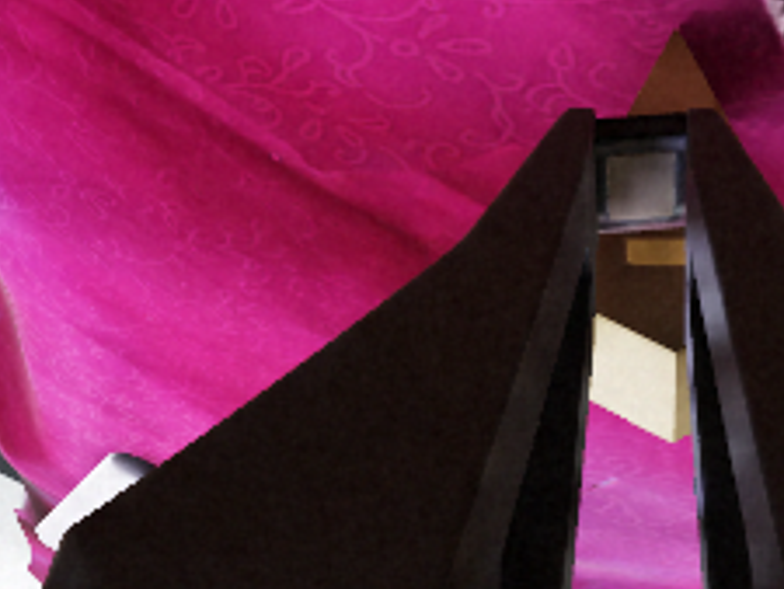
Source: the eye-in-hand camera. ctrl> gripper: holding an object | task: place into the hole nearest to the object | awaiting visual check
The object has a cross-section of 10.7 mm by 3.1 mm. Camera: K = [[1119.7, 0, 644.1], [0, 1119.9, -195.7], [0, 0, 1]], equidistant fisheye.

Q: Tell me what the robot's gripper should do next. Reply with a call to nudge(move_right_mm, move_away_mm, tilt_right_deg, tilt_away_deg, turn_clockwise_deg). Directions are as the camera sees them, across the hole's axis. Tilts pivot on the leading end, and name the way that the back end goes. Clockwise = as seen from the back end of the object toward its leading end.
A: nudge(4.0, 2.2, 0, -1, 7)
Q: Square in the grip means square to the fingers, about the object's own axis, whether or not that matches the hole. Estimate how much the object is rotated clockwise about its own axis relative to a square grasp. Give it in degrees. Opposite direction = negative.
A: -7
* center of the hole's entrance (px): (675, 252)
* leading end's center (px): (640, 221)
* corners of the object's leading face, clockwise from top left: (591, 215), (687, 207), (690, 227), (593, 235)
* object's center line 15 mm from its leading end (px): (639, 130)
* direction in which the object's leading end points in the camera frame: [0.01, 0.86, 0.50]
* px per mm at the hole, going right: 8.5
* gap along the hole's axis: 8.9 mm
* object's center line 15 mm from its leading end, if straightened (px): (638, 132)
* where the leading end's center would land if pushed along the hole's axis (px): (641, 267)
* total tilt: 1°
